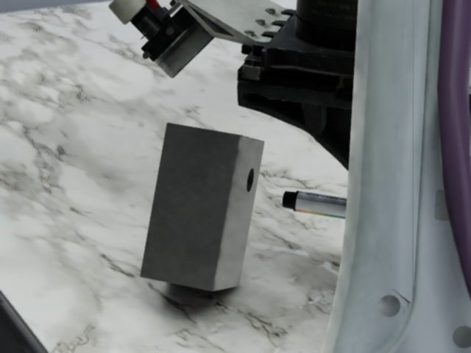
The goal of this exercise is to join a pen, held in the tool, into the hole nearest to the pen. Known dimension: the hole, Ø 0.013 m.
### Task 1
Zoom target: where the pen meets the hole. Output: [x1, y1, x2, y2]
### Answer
[200, 130, 330, 260]
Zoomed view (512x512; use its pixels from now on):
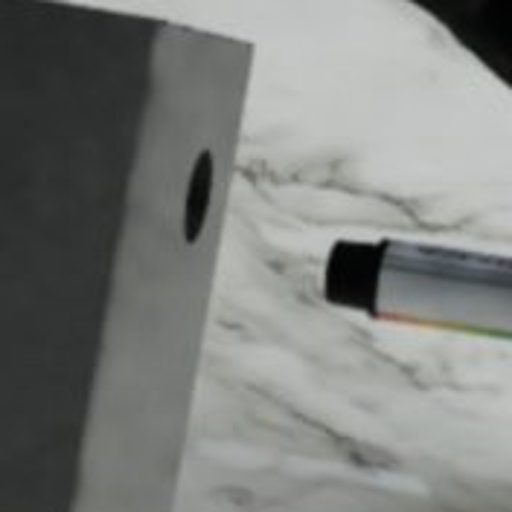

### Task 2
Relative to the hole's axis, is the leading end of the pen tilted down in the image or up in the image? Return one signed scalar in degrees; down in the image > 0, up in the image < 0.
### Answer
1

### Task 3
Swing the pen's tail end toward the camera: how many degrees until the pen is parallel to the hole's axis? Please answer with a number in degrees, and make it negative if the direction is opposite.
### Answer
0

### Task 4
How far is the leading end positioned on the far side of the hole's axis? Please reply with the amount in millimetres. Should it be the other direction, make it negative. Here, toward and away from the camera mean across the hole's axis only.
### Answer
3

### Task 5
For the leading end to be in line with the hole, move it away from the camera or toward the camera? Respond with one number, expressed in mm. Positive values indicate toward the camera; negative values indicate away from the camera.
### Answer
3

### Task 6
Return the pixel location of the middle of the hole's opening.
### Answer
x=198, y=196

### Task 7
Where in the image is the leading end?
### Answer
x=331, y=271

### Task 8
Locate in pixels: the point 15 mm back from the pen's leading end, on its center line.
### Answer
x=440, y=288

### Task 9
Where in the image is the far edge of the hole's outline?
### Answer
x=209, y=198

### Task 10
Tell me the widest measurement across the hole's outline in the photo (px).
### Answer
96

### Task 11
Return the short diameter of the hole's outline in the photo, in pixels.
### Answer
22

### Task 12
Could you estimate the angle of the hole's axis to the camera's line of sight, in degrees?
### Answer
77

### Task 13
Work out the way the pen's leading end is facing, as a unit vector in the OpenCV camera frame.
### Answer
[-0.96, -0.15, 0.25]

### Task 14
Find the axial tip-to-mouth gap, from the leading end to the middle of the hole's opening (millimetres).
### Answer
19

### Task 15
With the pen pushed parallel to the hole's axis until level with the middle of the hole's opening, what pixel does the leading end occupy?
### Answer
x=194, y=246

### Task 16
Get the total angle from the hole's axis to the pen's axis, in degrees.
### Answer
1
